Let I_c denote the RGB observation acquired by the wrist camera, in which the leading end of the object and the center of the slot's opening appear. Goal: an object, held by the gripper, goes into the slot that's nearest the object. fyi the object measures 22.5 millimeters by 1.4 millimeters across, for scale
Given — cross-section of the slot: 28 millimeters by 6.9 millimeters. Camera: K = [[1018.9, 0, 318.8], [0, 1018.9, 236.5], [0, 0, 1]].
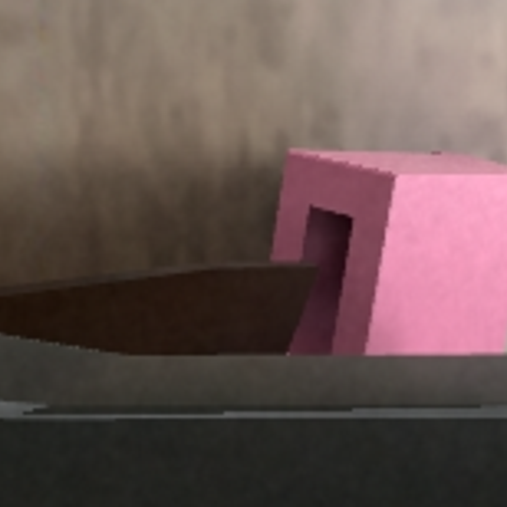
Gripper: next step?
Roll the object 13° counterclockwise, as seen from its back end. Then guide it straight in.
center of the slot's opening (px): (314,318)
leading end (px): (288,334)
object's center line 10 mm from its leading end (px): (237,347)
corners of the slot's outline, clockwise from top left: (309,205), (354,216), (318,430), (276,413)
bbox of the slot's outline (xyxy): [276, 205, 354, 430]
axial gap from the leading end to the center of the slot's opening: 7.3 mm
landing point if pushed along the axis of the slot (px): (323,327)
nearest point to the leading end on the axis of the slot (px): (279,325)
